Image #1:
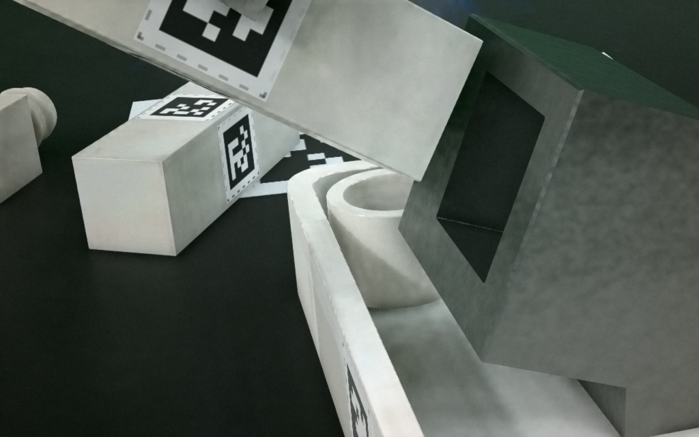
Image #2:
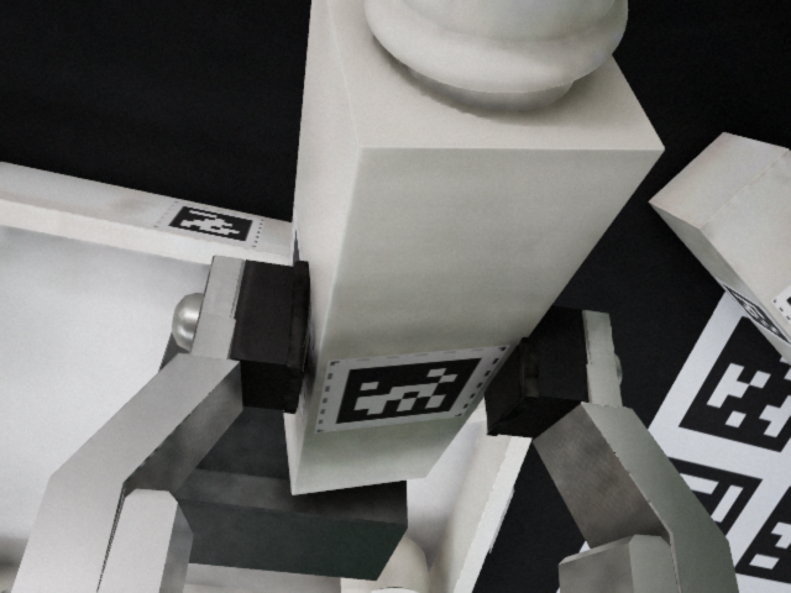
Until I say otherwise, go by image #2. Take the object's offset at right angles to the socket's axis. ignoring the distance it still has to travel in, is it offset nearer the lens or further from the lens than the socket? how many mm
nearer the lens, 2.6 mm

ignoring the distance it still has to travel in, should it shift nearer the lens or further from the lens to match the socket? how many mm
further from the lens, 2.6 mm

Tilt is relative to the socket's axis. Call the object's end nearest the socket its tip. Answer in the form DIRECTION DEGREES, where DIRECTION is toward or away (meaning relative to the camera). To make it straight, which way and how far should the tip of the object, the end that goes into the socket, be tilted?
toward 12

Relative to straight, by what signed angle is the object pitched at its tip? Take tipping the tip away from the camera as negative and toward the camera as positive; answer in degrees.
-12°

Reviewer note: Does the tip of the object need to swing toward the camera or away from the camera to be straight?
The tip needs to swing 12° toward the camera.

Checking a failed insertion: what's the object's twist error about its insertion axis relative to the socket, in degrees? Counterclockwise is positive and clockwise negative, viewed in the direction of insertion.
13°

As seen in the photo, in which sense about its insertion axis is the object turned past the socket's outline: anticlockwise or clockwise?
anticlockwise

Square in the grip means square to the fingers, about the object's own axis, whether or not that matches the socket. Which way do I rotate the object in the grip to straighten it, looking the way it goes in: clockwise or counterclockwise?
clockwise

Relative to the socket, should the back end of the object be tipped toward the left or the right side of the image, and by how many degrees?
Toward the right side, 2 degrees

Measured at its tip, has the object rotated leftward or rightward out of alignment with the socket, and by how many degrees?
Rightward, 2°

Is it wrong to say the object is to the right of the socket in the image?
No

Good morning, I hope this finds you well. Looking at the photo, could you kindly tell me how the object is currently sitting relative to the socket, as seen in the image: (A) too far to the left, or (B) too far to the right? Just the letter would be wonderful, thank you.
B

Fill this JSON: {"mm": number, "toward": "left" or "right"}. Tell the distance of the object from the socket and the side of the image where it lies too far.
{"mm": 21.5, "toward": "right"}
